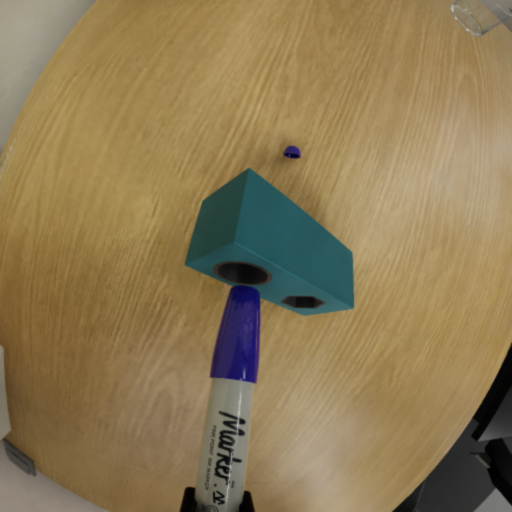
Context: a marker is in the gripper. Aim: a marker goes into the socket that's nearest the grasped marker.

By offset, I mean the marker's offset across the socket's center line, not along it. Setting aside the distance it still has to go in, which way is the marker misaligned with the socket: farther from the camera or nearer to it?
Farther
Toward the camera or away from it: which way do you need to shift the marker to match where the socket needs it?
Toward
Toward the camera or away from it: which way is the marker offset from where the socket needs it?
Away
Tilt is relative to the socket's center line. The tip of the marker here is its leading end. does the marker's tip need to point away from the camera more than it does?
no
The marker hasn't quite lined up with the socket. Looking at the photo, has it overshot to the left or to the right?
It has overshot to the right.
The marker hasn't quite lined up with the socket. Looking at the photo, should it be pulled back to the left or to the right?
It should be pulled back to the left.
